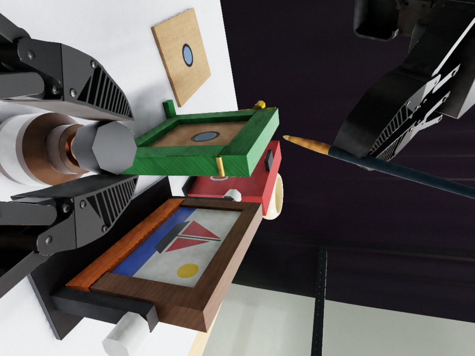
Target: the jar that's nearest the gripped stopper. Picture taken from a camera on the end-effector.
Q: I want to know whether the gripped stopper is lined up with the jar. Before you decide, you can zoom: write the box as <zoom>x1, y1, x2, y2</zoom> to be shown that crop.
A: <zoom>10, 80, 170, 240</zoom>
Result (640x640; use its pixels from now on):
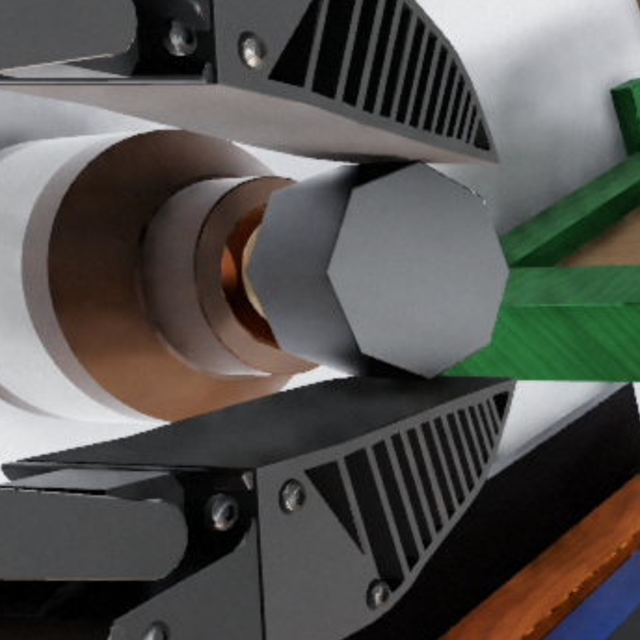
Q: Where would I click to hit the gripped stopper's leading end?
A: [299, 272]
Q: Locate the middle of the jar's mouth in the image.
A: [286, 276]
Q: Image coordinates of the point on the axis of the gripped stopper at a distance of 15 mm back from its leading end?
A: [362, 271]
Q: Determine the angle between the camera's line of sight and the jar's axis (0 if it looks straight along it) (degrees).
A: 42
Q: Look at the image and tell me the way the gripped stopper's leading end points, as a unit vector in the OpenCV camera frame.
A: [-0.89, -0.04, 0.46]
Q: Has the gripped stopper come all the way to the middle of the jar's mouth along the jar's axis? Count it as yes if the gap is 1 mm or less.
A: No
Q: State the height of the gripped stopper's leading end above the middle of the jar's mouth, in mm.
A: 14.2
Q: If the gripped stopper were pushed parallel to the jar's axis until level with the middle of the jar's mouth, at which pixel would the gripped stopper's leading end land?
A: [233, 274]
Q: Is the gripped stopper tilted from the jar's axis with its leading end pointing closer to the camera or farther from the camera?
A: Farther
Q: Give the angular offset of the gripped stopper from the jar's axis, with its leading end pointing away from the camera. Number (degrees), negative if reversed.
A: 8
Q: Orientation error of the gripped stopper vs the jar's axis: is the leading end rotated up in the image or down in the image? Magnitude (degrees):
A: 1 degree up
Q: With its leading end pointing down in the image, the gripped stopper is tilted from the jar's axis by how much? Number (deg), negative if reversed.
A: -1
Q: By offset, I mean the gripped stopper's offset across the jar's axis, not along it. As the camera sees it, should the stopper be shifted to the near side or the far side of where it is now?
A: the far side
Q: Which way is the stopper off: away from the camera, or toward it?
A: toward
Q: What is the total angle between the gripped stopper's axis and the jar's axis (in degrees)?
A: 8
